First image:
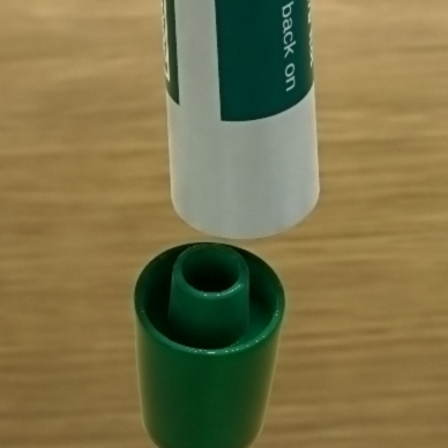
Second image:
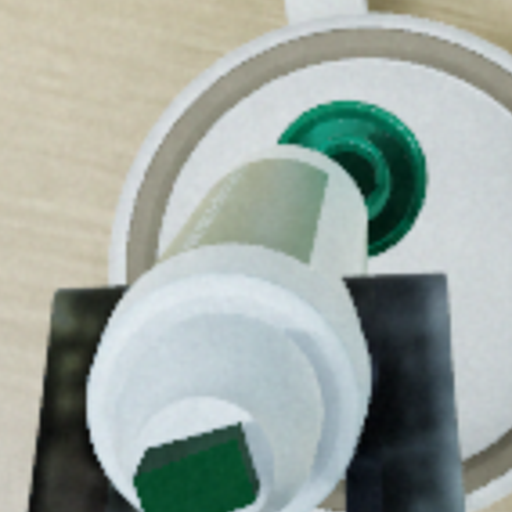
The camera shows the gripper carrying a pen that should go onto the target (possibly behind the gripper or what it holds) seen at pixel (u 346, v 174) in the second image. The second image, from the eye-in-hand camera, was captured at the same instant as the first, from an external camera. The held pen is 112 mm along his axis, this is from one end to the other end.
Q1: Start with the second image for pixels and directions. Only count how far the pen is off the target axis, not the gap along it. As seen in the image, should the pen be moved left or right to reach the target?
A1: Right

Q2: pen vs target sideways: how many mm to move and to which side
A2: 6.8 mm, right

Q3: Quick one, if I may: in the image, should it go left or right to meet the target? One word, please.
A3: right

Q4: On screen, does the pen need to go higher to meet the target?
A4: Yes

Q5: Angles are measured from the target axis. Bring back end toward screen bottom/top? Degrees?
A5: Toward screen top, 12°

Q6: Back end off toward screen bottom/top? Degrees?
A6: Toward screen bottom, 12°
